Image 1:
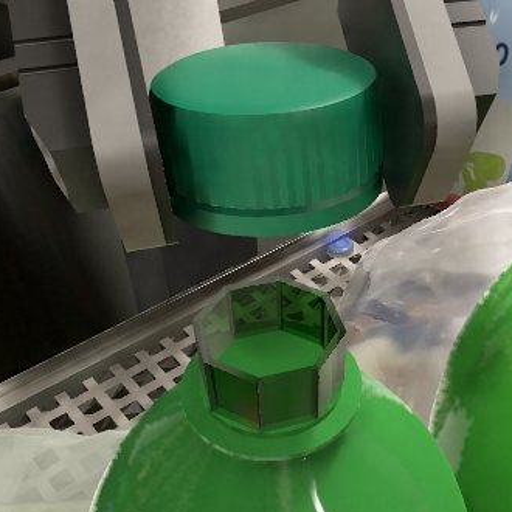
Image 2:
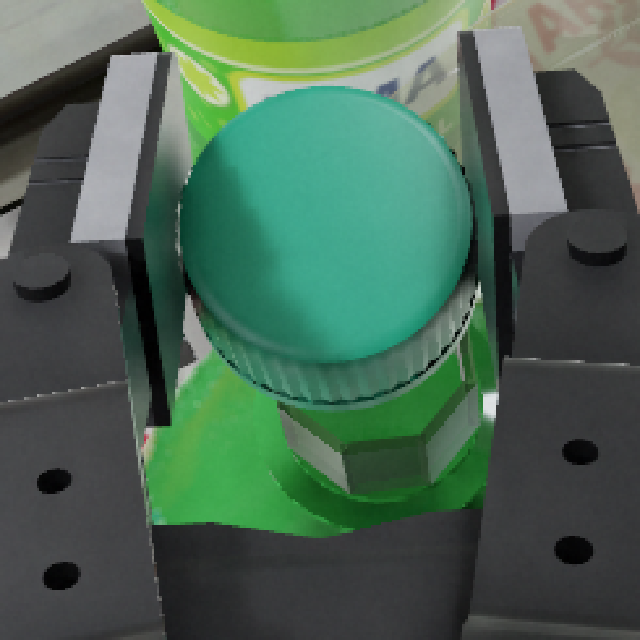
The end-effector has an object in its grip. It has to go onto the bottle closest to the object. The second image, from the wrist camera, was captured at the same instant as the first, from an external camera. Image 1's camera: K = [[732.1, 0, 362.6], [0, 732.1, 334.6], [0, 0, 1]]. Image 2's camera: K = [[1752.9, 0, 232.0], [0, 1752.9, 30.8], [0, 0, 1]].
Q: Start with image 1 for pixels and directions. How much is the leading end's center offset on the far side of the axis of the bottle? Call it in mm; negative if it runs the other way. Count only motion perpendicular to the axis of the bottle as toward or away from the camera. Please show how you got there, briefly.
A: Image 1: leading end at (275, 184), bottle at (269, 326)
Image 2: leading end at (333, 268), bottle at (371, 356)
Let g be the gap along the axis, d the offset away from image 1's camera, and s the offset to the right in image 1
s ≈ 1.9 mm
In image 1 it looks 20.5 mm out along the axis: 0.71 g + 0.71 d - 0.01 s = 20.5
In image 2 it looks 9.9 mm out along the axis: 0.43 g - 0.87 d + 0.24 s = 9.9
Solving: g = 26.6 mm, d = 2.3 mm
So: +2.3

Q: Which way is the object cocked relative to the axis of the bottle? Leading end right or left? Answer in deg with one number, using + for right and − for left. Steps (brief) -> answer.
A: Leading end at (275, 184)
10 mm back along its center line: (268, 117)
If it were straight, that would be at (272, 122)
The difference has a component of 3.7 px left
At about 7.36 px/mm, that's 3.7 / 7.36 = 0.5 mm
Its top leans asin(0.5 / 10) = 3° that way, so its leading end points right
So: +3

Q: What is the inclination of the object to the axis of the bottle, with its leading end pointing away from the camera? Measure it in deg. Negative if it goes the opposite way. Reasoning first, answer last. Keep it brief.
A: Leading end at (275, 184)
10 mm back along its center line: (268, 117)
If it were straight, that would be at (272, 122)
The difference has a component of 6.2 px farther from the camera
At about 3.75 px/mm, that's 6.2 / 3.75 = 1.7 mm
Its top leans asin(1.7 / 10) = 10° that way, so its leading end points closer to the camera
So: -10
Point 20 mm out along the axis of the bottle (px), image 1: (264, 231)
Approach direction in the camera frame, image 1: [-0.05, 0.70, 0.71]
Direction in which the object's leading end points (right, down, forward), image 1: [0.02, 0.80, 0.60]
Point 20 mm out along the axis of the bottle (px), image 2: (358, 278)
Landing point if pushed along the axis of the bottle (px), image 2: (354, 373)
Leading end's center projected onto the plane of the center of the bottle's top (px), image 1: (280, 315)
